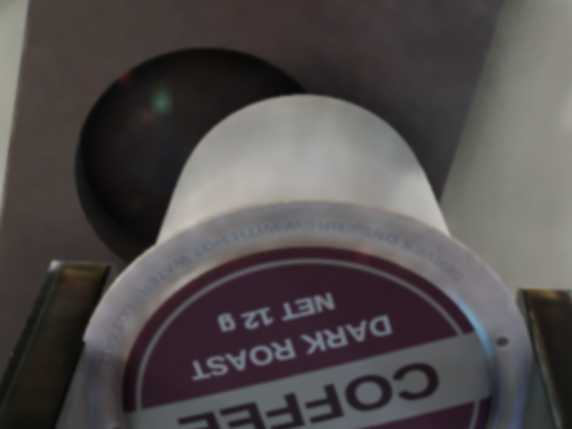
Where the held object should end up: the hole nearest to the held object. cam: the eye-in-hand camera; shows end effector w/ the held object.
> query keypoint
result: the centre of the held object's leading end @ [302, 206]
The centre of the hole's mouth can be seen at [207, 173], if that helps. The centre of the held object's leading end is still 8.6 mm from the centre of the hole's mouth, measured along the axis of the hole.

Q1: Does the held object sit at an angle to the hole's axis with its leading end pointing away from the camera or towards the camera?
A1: Towards

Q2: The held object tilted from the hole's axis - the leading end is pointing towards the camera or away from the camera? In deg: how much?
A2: Towards, 2.6 degrees

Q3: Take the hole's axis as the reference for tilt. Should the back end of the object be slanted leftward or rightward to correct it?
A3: It should be slanted rightward.

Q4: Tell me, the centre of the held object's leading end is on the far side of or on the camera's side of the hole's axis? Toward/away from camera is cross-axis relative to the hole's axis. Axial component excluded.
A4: Far side

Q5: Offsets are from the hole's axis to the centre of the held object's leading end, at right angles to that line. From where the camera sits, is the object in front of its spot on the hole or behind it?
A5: behind

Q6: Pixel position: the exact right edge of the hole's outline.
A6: [333, 149]

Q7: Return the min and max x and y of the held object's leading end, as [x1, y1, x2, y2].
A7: [177, 91, 425, 309]

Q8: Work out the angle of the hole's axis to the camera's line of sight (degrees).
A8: 23.0 degrees

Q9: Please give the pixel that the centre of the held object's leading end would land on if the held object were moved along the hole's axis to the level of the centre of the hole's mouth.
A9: [296, 183]
